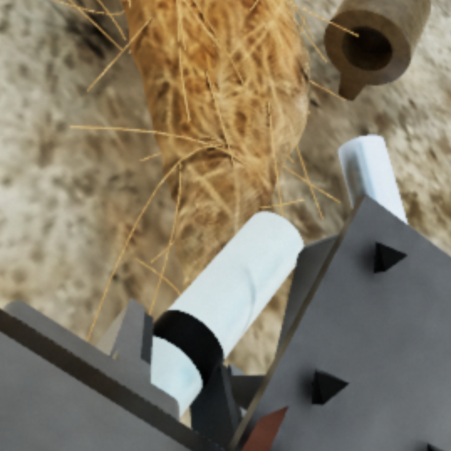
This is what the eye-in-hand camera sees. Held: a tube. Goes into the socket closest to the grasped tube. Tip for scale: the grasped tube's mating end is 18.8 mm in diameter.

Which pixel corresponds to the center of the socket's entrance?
(366, 49)

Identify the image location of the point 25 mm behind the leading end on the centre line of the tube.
(229, 294)

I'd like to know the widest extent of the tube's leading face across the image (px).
64 px

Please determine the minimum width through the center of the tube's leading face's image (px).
40 px

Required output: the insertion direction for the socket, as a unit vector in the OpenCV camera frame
[0.33, -0.60, 0.73]

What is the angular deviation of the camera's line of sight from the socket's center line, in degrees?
37°

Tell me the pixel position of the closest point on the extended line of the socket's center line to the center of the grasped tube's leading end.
(271, 233)

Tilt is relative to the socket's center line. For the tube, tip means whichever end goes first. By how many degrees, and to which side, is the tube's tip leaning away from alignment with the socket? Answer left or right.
10 degrees, right

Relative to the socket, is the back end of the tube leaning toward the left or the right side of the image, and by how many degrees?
Toward the left side, 10 degrees

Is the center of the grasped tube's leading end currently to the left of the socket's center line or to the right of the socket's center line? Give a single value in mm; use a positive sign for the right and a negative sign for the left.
1.8

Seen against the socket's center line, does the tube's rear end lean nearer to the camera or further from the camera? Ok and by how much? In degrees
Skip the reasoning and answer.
nearer, 4°

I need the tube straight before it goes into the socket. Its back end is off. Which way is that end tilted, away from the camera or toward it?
Toward the camera.
